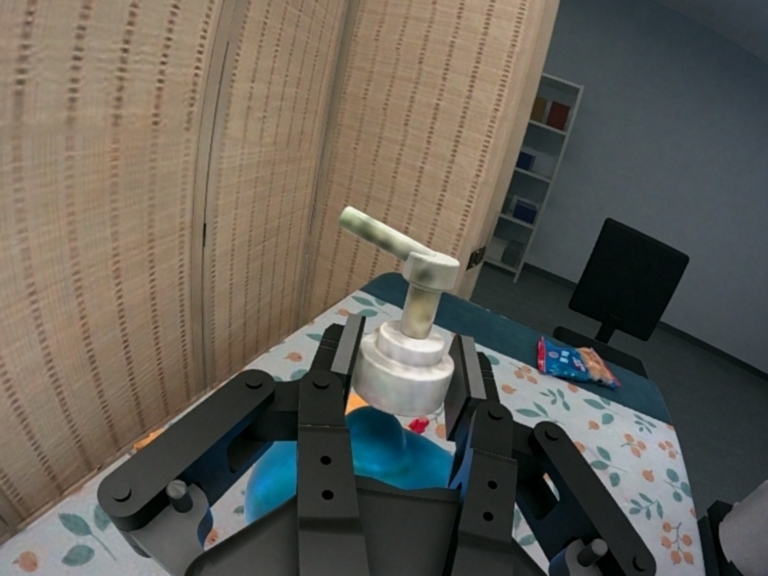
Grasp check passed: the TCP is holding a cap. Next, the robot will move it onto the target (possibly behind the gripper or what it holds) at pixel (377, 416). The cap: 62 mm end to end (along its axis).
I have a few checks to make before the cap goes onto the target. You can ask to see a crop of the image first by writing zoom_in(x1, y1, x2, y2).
zoom_in(300, 250, 500, 450)
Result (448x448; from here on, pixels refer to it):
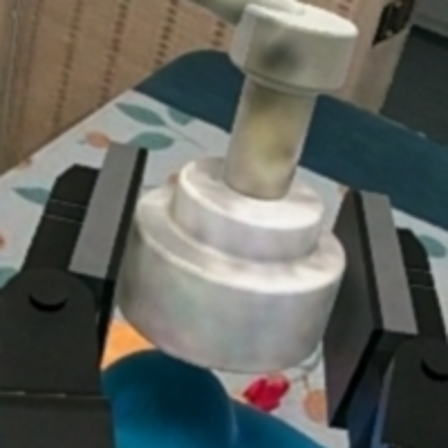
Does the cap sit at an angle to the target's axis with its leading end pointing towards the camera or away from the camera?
Towards
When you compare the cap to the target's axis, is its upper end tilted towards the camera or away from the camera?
Away
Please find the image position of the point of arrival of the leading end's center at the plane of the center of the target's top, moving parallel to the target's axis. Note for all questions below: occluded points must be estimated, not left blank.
[194, 378]
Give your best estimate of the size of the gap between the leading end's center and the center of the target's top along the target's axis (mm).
17.0 mm
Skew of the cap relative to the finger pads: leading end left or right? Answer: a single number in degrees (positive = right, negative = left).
-2
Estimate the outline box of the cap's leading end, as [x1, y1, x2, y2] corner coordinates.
[113, 257, 320, 377]
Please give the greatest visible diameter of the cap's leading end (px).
212 px
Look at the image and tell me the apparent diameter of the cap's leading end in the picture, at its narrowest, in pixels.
109 px
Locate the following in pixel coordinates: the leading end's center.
[218, 312]
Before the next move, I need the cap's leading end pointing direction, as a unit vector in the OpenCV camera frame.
[-0.22, 0.93, 0.29]
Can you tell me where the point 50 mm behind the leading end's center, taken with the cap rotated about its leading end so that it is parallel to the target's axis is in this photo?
[308, 51]
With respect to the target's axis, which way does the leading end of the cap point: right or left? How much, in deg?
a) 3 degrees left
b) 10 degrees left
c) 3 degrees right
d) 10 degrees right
c
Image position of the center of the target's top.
[174, 373]
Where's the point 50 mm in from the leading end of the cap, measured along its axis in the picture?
[296, 32]
